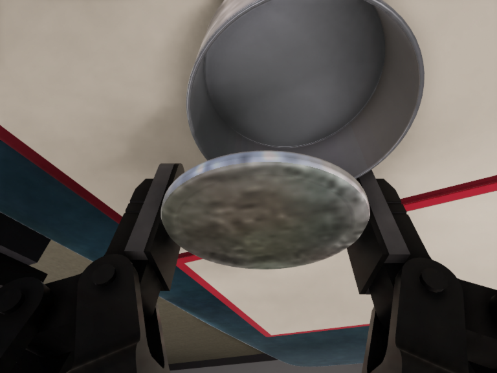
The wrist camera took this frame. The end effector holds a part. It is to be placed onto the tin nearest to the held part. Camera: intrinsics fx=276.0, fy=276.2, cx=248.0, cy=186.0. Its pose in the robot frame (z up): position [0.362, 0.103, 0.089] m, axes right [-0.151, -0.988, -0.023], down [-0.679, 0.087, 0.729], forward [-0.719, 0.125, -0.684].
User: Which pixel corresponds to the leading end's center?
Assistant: (263, 221)
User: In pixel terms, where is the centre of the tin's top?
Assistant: (299, 121)
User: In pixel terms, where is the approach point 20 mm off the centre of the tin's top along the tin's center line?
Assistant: (309, 177)
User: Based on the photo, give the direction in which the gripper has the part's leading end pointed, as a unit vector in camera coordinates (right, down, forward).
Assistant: [0.02, -0.78, 0.62]
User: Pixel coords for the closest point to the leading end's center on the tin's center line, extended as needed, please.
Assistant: (305, 151)
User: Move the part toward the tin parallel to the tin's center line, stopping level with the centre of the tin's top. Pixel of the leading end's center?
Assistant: (262, 192)
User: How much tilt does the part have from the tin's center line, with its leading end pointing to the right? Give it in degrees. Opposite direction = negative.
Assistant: 0
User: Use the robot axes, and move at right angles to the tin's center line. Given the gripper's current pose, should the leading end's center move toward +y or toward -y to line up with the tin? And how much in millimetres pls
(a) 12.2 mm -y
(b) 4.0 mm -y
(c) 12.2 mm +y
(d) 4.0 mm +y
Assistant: a
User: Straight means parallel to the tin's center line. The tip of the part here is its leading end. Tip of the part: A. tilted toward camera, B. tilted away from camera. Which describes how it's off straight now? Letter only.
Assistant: A
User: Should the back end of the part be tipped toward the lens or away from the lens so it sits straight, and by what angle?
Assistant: Toward the lens, 5°
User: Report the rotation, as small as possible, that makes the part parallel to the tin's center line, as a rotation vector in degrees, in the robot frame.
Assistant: [1, 5, 0]
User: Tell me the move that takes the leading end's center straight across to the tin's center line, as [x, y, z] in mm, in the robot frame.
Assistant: [25.3, -12.2, 0.0]
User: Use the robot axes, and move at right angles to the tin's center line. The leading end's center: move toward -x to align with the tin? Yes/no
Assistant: no
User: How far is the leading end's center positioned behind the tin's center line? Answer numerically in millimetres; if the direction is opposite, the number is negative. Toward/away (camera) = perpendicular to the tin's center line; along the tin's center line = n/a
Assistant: 25.5
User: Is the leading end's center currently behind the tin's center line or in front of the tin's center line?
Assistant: behind
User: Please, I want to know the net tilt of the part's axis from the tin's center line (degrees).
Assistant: 5°
